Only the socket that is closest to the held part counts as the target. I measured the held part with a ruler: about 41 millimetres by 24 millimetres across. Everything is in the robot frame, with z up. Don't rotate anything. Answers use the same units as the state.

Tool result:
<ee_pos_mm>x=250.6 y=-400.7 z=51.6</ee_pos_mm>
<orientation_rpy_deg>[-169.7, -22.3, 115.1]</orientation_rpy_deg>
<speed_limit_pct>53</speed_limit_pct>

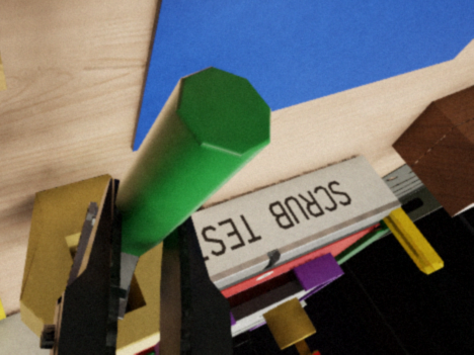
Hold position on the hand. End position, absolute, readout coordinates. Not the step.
x=250.6 y=-400.7 z=51.6
